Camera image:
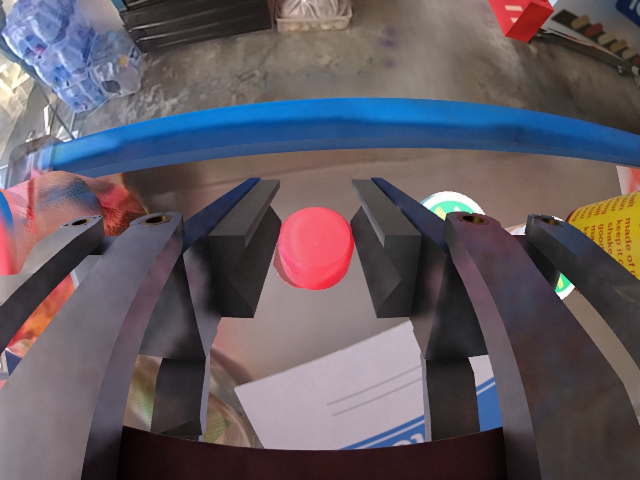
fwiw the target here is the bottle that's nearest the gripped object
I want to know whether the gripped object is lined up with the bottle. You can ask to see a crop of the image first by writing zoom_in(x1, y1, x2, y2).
zoom_in(250, 180, 380, 310)
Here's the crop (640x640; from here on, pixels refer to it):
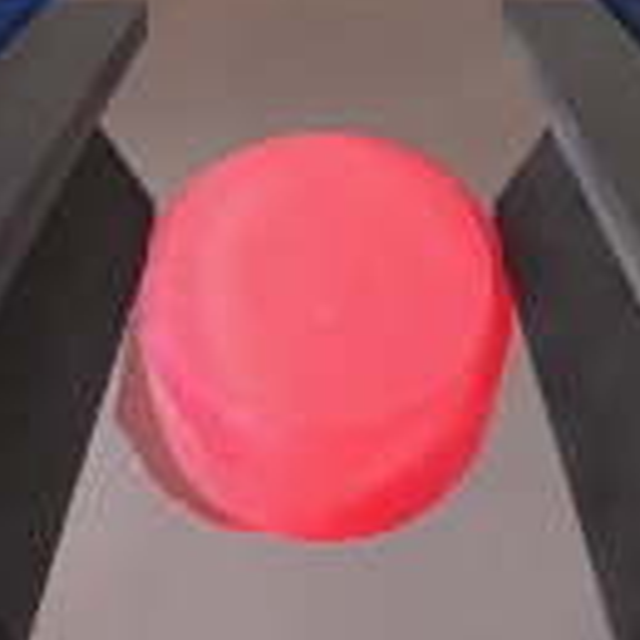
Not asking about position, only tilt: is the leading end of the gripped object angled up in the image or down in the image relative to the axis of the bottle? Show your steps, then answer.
Leading end at [324, 382]
20 mm back along its center line: [324, 269]
If it were straight, that would be at [322, 369]
The difference has a component of 101.6 px up in the image
At about 13.67 px/mm, that's 101.6 / 13.67 = 7.4 mm
Its rear end leans asin(7.4 / 20) = 22° that way, so its leading end points down in the image
Answer: Down
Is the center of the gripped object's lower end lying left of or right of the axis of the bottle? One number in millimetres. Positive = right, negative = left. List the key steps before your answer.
Leading end at [324, 382], bottle at [239, 387]
Gap along the axis ≈ 8.5 mm
Pushed straight on, it lands at [324, 387]
Its miss has a component of 85.3 px right
Scale that way ≈ 11.02 px/mm
Offset = 85.3 / 11.02 = 7.7 mm
Answer: 7.7
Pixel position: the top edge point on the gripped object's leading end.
[324, 235]
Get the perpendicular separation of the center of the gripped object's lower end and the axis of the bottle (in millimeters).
7.7
